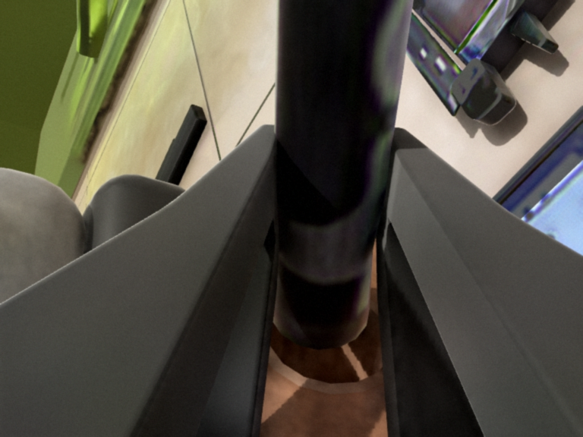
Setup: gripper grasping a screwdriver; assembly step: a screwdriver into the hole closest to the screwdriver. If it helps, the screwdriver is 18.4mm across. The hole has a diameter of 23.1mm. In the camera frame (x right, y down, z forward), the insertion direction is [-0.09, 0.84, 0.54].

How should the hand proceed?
Tilt the screwdriver's rear end 3 deg right and 10 deg away from the camera, pivoting on its leading end. Shift the screwdriver 2.6 mm right and 2.5 mm toward the camera. Then push it straight in.

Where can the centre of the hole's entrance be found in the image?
[329, 333]

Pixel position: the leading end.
[319, 312]

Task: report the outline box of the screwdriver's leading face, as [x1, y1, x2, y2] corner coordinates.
[271, 276, 367, 353]

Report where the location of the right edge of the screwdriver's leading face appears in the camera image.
[367, 320]

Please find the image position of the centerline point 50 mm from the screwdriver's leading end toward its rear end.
[338, 67]

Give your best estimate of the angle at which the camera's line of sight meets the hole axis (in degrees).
46 deg

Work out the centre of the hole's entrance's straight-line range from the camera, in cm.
10.2 cm

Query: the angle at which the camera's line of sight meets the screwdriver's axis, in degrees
38 deg

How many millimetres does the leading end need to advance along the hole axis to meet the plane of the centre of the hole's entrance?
2.5 mm

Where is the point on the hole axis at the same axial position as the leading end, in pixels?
[331, 323]

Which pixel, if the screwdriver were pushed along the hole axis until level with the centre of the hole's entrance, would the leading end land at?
[317, 321]
